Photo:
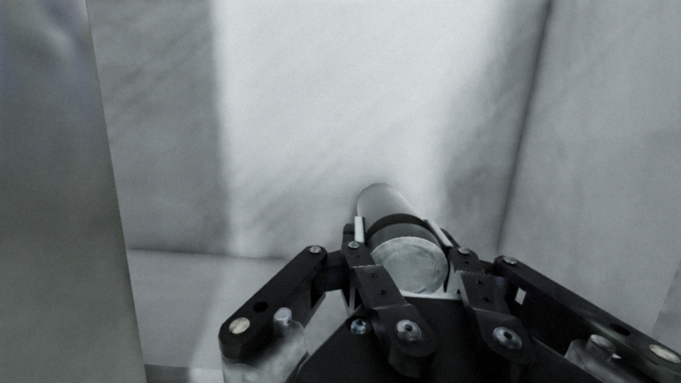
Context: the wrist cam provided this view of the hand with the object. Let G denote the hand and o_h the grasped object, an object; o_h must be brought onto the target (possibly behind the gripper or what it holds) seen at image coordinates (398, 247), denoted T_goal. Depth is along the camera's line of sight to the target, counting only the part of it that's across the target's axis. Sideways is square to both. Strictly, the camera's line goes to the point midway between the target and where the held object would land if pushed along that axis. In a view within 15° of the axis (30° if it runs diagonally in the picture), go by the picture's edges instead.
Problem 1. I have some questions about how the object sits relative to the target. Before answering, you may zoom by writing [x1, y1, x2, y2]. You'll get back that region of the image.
[330, 180, 470, 320]
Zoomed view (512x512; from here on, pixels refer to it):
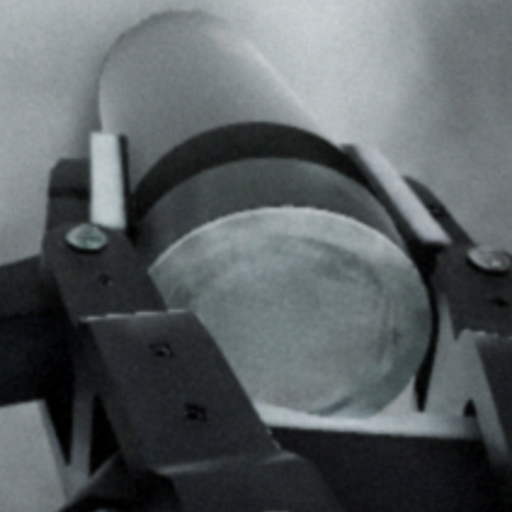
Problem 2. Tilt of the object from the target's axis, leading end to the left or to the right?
right
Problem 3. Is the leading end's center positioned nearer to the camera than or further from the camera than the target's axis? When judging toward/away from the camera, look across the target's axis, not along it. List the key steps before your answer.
Leading end at [260, 276], target at [250, 247]
Gap along the axis ≈ 4.8 mm
Pushed straight on, it lands at [254, 261]
Its miss has a component of 14.1 px further from the camera
Scale that way ≈ 6.02 px/mm
Offset = 14.1 / 6.02 = 2.3 mm
=> further
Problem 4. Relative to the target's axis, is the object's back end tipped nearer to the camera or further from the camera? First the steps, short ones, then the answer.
If it were straight, the object would be seen about 29° from end-on
It's seen about 39° from end-on
Its back end leans 39 - 29 = 10° further from the camera, so its leading end points nearer to the camera
=> further
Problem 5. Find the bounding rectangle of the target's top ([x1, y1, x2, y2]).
[118, 121, 384, 366]
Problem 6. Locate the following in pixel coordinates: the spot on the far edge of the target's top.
[296, 358]
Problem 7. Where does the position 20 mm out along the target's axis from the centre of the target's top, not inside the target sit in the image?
[279, 315]
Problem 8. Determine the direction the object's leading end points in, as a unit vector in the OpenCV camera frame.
[0.06, -0.40, 0.92]
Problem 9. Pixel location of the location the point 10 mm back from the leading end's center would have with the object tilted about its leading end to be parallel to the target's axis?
[275, 310]
